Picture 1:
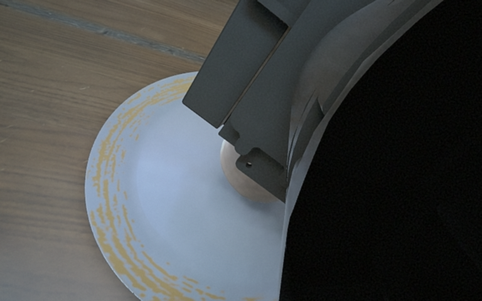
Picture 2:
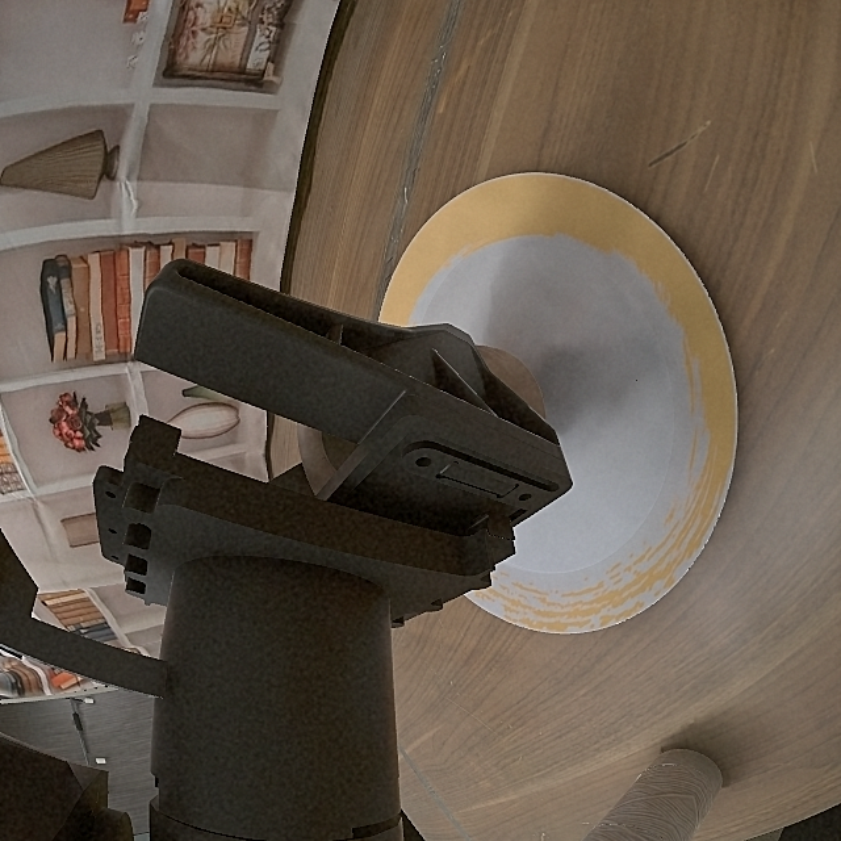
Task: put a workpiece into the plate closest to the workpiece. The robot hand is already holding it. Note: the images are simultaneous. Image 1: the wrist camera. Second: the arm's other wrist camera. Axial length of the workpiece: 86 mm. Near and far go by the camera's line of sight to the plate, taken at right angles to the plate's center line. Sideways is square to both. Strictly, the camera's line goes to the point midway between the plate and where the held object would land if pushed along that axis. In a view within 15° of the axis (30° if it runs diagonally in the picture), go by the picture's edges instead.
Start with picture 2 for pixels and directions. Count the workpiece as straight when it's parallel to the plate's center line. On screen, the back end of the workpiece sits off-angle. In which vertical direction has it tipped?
Up
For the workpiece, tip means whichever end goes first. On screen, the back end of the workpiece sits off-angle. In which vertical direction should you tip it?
Down
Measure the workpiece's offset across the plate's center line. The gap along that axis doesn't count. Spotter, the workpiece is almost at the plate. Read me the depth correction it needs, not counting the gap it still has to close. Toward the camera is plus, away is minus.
-11.7 mm
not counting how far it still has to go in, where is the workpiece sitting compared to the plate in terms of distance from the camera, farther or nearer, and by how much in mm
nearer, 11.7 mm
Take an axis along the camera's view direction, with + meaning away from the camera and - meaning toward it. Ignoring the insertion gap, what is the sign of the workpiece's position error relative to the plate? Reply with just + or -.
-
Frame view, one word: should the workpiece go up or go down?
up
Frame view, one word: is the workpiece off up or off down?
down
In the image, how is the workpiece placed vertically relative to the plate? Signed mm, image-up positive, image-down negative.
-2.0 mm
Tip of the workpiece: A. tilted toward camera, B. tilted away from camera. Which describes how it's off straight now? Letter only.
B
